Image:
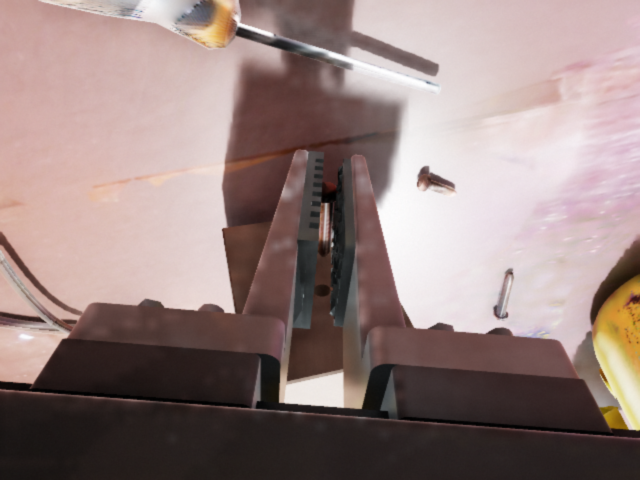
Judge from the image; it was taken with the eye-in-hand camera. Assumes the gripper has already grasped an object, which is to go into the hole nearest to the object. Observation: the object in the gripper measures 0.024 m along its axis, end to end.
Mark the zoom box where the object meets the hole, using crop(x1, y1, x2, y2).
crop(260, 170, 450, 360)
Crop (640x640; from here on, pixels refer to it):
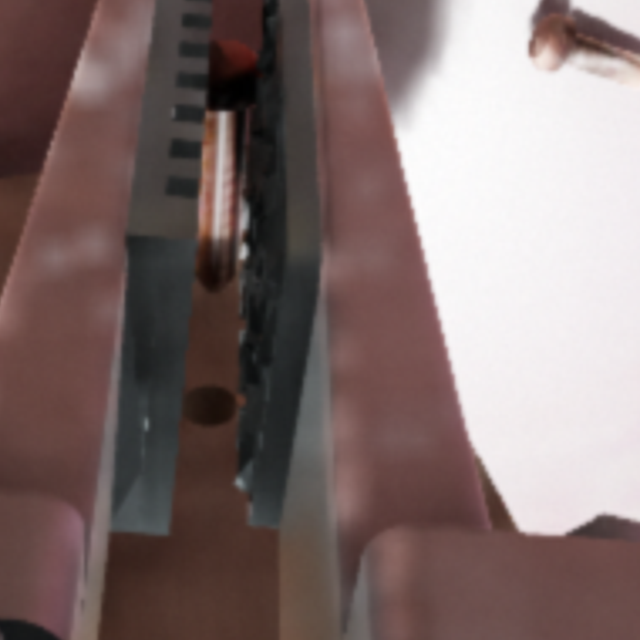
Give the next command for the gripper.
Move the object 1.9 mm nearer to the camera. Then slide it straight in.
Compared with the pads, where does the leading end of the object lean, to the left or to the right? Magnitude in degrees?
right, 3 degrees
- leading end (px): (214, 285)
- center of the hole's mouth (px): (209, 405)
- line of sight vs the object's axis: 47 degrees
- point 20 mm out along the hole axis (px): (217, 240)
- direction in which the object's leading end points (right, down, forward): [-0.02, 0.76, 0.65]
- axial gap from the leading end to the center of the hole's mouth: 13.3 mm
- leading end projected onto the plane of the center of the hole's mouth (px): (209, 391)
